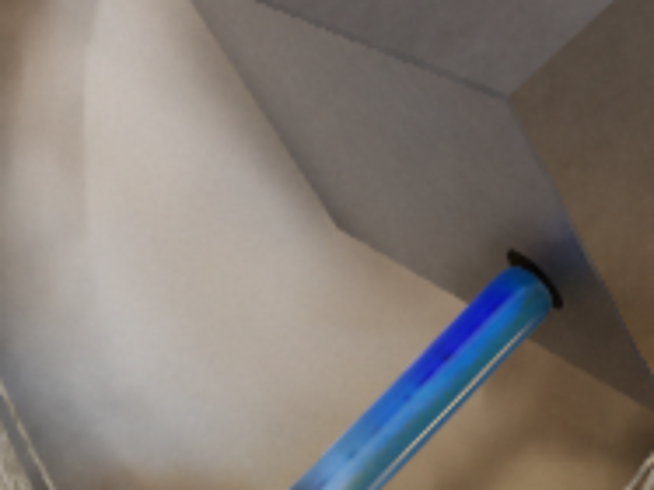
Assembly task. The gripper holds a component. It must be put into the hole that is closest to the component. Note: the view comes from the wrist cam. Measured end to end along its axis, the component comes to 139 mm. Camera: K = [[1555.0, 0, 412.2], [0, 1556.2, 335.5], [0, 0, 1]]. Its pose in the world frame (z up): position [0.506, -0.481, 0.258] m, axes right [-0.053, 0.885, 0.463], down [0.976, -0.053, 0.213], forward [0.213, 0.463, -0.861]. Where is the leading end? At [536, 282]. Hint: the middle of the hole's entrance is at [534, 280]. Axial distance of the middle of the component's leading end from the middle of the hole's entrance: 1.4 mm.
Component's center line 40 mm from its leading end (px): [335, 486]
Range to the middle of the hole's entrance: 22.2 cm
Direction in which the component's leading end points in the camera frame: [0.69, -0.69, 0.22]
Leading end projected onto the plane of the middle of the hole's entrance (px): [542, 275]
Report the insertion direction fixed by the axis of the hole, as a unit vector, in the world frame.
[-0.64, 0.77, 0.00]
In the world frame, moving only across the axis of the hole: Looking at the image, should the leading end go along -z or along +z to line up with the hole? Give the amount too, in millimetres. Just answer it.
-z, 3.8 mm
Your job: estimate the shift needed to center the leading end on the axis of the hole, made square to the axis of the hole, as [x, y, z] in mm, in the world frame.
[1.4, 1.1, -3.8]
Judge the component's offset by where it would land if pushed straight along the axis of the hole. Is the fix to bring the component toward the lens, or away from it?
Away from the lens, 4.1 mm.
